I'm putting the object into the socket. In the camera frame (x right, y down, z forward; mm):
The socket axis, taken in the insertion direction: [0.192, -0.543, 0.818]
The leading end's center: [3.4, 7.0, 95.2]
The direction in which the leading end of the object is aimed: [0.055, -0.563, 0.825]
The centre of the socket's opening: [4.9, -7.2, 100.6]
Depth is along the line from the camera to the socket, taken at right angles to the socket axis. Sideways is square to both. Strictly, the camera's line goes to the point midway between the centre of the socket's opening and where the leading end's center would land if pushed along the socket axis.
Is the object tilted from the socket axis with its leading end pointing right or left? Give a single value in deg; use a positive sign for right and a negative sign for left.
-8

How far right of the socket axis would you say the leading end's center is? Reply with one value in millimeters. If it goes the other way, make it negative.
2.8

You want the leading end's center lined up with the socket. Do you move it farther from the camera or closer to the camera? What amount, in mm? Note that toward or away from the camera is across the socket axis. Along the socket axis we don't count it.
8.3 mm closer
